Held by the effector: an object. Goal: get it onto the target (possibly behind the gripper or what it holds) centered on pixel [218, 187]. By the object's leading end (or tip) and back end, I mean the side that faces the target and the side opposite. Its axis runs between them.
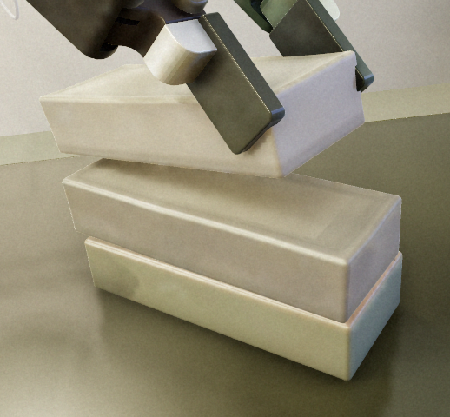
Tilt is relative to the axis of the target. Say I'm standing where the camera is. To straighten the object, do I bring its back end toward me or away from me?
Toward

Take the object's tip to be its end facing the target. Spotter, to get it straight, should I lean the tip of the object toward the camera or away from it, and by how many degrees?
Away from the camera, 6°

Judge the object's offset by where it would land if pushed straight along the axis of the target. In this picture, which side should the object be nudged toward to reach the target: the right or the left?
It should be nudged toward the right.

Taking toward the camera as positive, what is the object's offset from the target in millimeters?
-9.9 mm

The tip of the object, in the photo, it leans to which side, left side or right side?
right

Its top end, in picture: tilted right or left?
left

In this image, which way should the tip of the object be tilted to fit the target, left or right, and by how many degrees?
Left, 8 degrees
